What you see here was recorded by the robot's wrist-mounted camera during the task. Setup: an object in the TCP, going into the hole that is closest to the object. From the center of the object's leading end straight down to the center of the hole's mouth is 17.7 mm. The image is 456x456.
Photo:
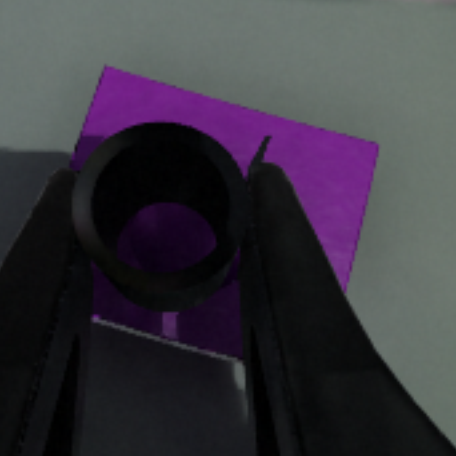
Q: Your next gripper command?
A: Swing the object's rear end 3 degrees to the right, pivoting on its bottom. Shift the object 5.1 mm to the right and 6.1 mm toward the top of the picture. Then slide it straight in.

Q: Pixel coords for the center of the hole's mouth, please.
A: (195, 227)

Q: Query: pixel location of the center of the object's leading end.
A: (167, 250)

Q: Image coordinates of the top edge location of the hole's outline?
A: (196, 162)

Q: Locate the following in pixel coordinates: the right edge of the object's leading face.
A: (231, 250)

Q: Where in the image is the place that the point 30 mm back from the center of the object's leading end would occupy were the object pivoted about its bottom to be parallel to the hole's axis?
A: (175, 217)

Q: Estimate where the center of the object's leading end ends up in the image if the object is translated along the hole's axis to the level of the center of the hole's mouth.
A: (163, 263)
